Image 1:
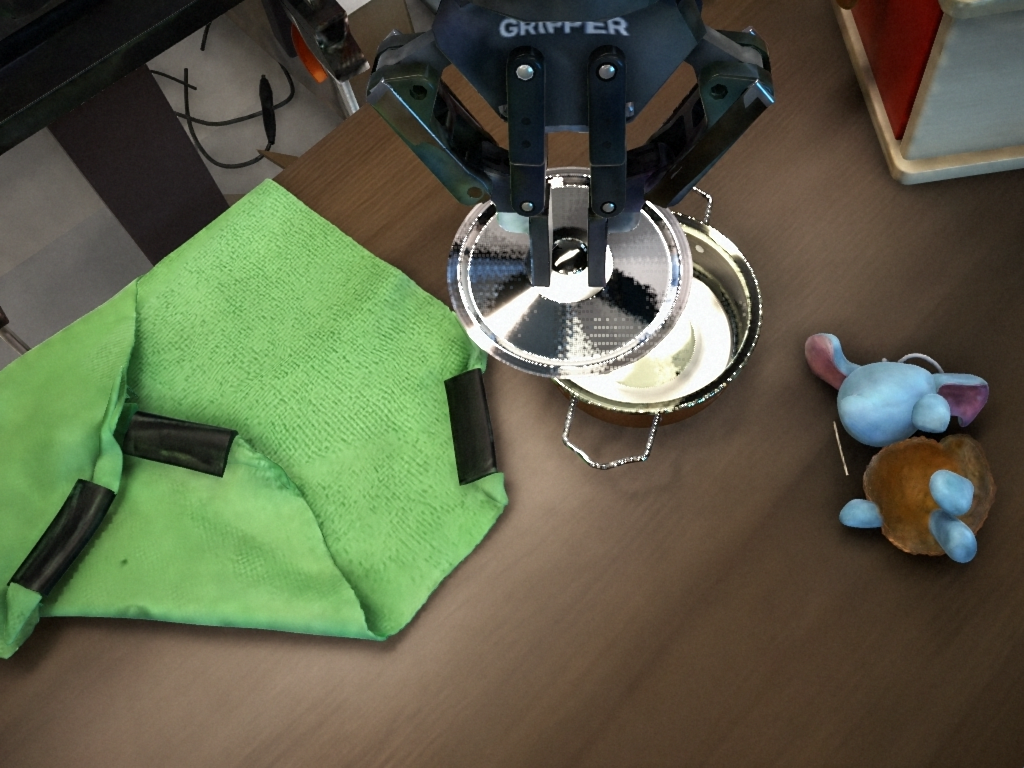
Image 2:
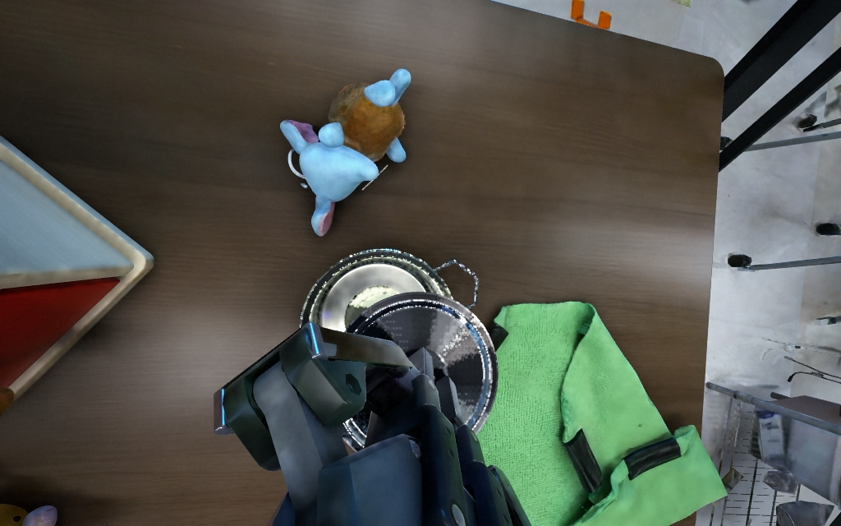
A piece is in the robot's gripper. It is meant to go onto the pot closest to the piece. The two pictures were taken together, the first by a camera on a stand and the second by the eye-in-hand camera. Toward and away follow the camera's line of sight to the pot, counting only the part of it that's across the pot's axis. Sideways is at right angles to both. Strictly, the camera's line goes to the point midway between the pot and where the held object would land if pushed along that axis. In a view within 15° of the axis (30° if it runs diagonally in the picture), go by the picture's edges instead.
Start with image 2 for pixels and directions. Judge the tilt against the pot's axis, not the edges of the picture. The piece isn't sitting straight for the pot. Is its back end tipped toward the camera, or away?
Toward
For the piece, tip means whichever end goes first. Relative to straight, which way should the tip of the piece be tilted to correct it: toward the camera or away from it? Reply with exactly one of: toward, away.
toward
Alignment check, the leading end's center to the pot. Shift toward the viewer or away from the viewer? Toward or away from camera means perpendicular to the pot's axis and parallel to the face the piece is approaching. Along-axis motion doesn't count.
Toward
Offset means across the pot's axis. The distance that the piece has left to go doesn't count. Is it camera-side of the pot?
No.
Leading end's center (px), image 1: x=569, y=270
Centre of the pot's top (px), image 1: x=641, y=305
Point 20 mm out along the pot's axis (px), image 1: x=642, y=280
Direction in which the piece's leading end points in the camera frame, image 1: [0.06, 0.41, 0.91]
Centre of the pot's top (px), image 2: x=382, y=327
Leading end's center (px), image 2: x=416, y=378
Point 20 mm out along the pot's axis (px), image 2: x=386, y=335
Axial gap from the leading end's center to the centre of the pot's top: 25.0 mm
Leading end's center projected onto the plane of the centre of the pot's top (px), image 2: x=408, y=363
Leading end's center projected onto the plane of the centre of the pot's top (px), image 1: x=572, y=301
